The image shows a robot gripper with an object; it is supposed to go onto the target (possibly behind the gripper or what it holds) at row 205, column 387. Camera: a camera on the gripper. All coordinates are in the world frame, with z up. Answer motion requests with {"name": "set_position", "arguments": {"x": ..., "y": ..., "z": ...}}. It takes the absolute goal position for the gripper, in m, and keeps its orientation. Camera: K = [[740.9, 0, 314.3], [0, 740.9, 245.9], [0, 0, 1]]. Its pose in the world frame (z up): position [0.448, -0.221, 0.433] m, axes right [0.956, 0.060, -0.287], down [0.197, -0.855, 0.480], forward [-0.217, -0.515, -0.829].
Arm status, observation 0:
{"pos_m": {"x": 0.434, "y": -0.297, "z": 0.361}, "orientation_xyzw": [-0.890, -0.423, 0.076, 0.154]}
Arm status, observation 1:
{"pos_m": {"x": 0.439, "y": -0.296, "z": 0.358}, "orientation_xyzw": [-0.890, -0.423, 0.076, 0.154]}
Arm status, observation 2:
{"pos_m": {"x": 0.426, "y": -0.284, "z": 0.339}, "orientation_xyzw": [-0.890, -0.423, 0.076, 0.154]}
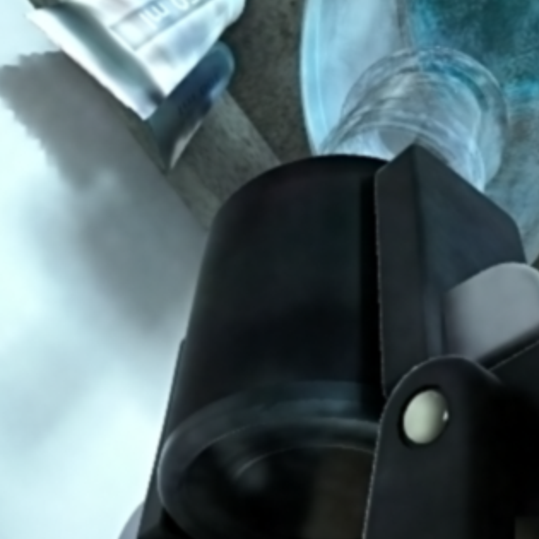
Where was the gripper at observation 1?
{"x": 0.439, "y": -0.296, "z": 0.358}

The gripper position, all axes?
{"x": 0.426, "y": -0.284, "z": 0.339}

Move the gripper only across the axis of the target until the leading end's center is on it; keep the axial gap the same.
{"name": "set_position", "arguments": {"x": 0.427, "y": -0.291, "z": 0.339}}
